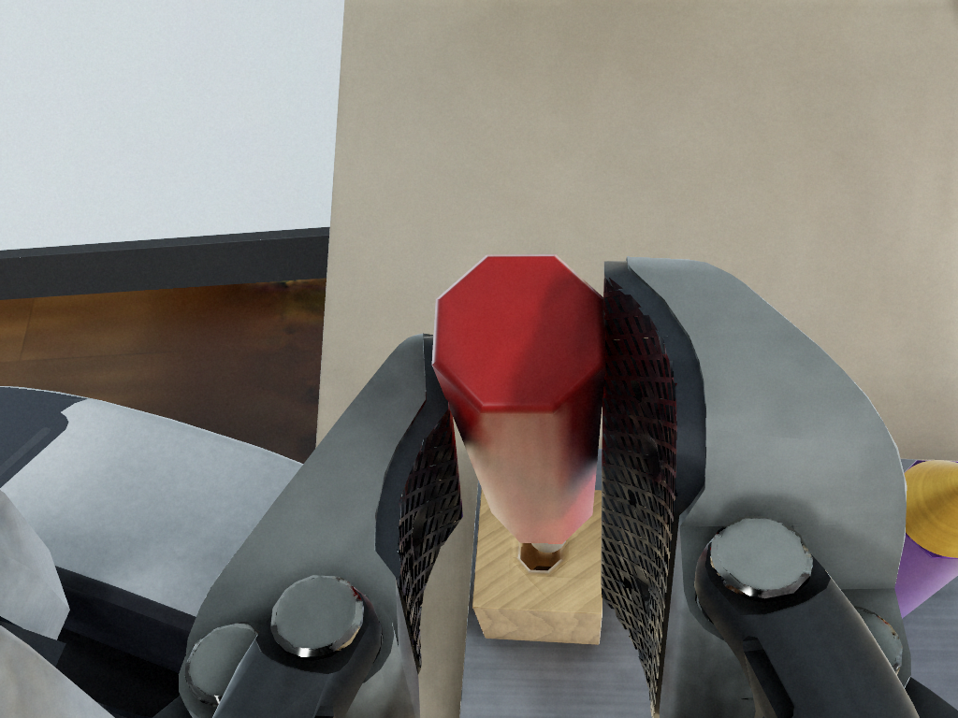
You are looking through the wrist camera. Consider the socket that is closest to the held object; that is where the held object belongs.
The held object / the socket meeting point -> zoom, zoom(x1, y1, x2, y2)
zoom(450, 450, 630, 630)
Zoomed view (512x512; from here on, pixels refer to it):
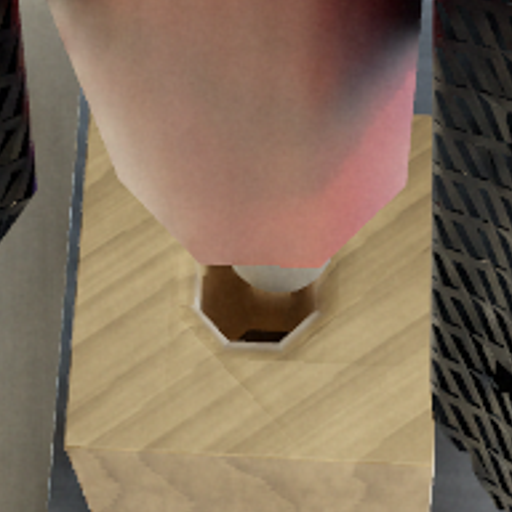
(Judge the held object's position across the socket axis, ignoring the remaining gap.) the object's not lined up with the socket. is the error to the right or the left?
to the right
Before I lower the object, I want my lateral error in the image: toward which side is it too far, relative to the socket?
The right.
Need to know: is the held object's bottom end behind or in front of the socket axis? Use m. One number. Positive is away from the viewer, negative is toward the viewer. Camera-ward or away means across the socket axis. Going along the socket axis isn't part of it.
-0.0026
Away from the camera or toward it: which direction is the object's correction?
Away from the camera.
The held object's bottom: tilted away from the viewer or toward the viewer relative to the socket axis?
Away
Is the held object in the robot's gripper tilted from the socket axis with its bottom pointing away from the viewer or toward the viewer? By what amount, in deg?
Away, 7°
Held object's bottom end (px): [279, 238]
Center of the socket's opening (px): [255, 277]
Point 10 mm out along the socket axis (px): [251, 240]
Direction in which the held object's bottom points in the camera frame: [0.09, 0.35, 0.93]
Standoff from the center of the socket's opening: 0.0178 m
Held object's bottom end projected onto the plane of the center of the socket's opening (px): [285, 304]
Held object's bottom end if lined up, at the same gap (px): [247, 209]
